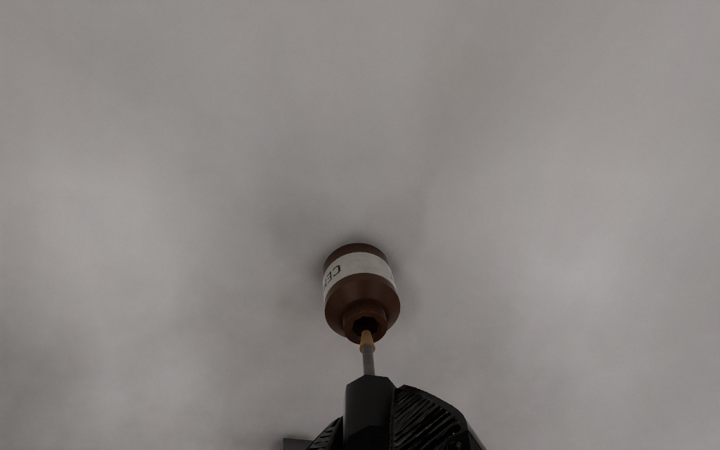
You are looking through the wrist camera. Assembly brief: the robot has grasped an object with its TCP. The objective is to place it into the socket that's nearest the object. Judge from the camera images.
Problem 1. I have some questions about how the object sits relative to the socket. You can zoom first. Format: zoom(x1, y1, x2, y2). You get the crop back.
zoom(310, 290, 410, 390)
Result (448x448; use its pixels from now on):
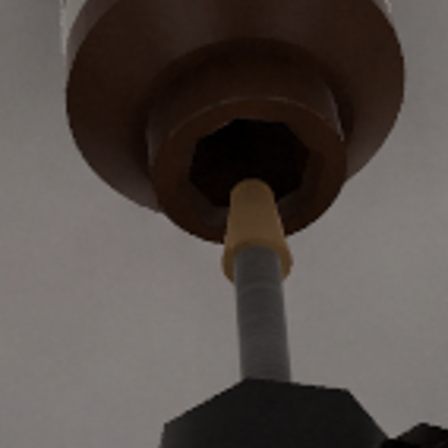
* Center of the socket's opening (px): (250, 174)
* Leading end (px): (250, 187)
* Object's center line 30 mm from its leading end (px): (265, 373)
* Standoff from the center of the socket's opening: 3 mm
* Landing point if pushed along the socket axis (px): (248, 171)
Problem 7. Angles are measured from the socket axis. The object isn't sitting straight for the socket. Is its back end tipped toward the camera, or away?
Toward
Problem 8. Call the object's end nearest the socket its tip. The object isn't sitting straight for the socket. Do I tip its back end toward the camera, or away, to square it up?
Away
